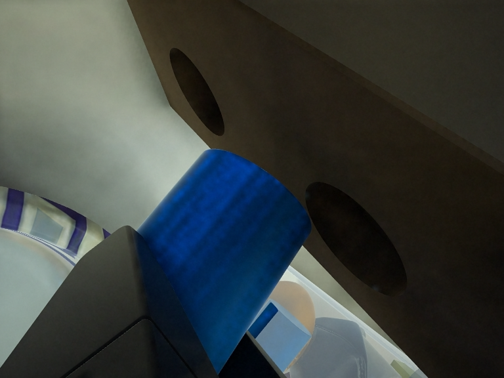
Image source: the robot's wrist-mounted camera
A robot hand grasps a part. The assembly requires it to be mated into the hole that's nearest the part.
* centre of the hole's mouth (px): (350, 239)
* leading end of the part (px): (255, 194)
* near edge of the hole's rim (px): (381, 228)
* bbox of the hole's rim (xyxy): [305, 181, 407, 296]
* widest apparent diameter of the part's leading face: 134 px
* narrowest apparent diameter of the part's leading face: 45 px
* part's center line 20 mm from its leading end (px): (199, 268)
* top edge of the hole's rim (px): (308, 185)
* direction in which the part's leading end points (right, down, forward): [0.57, -0.75, 0.33]
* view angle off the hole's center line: 67.9°
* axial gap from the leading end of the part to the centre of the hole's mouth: 11.7 mm
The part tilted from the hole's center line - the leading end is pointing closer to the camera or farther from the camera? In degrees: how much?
farther, 3.0°
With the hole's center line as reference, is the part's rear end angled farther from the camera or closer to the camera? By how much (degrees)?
closer, 3.0°
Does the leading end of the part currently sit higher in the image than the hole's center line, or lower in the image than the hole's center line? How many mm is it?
higher, 20.4 mm
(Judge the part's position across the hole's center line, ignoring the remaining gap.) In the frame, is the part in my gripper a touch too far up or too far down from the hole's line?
up
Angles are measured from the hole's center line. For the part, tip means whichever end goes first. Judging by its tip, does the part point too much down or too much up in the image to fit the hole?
up
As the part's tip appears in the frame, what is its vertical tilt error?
Tip tilted up
